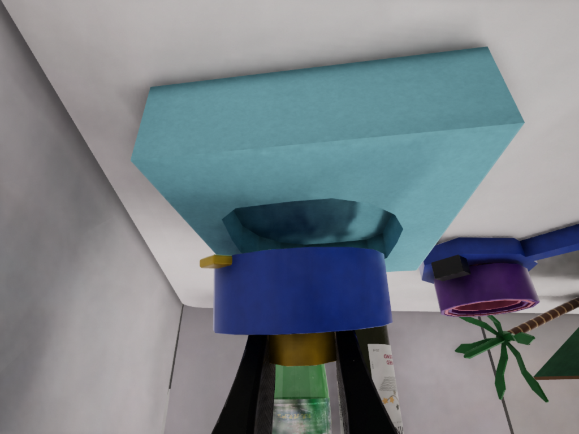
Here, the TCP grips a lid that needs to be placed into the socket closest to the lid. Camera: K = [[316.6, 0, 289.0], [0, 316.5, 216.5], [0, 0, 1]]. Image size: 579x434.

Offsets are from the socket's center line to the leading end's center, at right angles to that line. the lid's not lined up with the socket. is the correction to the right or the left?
to the right
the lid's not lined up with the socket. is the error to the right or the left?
to the left
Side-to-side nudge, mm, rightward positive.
8.3 mm
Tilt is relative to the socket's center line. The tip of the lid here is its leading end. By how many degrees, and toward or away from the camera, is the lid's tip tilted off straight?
13 degrees, toward the camera.
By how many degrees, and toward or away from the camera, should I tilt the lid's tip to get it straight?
13 degrees, away from the camera.
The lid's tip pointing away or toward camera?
toward
